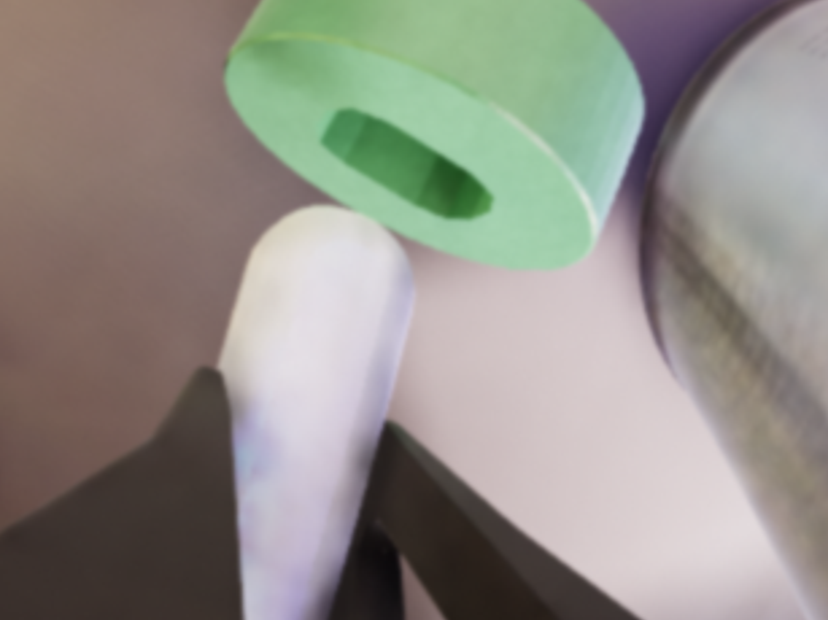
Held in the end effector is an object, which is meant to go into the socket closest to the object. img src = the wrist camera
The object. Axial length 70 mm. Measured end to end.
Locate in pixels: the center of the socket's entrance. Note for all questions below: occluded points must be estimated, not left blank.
(402,167)

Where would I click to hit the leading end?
(347,216)

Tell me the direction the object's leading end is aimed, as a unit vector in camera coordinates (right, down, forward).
[0.27, -0.96, 0.10]

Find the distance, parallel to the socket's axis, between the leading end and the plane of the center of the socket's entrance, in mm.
13 mm

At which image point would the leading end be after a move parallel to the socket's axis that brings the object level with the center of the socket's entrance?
(386,142)

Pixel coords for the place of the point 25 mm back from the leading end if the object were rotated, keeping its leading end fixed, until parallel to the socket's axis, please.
(264,375)

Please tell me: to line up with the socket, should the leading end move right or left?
right

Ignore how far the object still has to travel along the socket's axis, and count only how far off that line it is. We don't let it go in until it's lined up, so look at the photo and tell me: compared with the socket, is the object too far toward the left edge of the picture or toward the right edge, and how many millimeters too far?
Toward the left edge, 4 mm

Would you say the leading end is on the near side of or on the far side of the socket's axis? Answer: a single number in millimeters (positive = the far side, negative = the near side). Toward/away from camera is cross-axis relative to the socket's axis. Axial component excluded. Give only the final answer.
-6

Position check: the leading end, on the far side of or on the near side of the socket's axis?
near side

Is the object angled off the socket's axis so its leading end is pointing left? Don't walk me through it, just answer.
yes

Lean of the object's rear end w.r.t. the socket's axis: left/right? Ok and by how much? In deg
12° right
